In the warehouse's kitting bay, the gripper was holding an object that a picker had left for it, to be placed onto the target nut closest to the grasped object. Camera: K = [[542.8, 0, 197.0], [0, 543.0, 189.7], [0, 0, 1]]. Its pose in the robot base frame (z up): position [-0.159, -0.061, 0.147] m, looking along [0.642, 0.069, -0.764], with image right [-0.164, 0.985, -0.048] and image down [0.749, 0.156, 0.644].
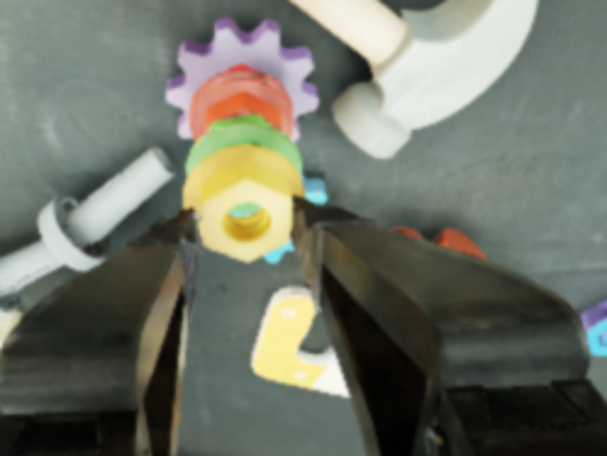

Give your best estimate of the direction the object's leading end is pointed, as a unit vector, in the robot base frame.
[0.14, -0.03, -0.99]
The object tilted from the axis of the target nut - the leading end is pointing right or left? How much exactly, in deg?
left, 4°
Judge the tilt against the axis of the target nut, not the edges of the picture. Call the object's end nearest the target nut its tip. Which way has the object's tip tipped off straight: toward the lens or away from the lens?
Away from the lens, by 8°.
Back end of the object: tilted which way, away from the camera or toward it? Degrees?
Toward the camera, 8°
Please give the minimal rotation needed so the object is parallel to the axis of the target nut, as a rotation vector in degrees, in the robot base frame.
[2, 8, 0]
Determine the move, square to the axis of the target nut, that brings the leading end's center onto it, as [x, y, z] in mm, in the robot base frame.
[-0.4, 0.3, 0.0]
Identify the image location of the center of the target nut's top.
(243, 173)
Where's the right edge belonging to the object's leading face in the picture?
(303, 193)
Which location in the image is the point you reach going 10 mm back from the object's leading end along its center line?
(246, 217)
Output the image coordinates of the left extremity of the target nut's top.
(185, 174)
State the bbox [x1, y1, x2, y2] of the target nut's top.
[186, 124, 302, 215]
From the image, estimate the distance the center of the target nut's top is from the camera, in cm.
16.3 cm
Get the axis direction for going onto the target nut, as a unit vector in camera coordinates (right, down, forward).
[0.05, -0.64, 0.76]
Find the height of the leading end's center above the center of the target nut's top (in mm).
10.8 mm
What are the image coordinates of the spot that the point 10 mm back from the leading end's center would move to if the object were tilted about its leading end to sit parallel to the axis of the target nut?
(243, 221)
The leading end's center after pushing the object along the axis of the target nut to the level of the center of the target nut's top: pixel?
(242, 174)
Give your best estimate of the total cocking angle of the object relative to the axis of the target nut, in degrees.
8°
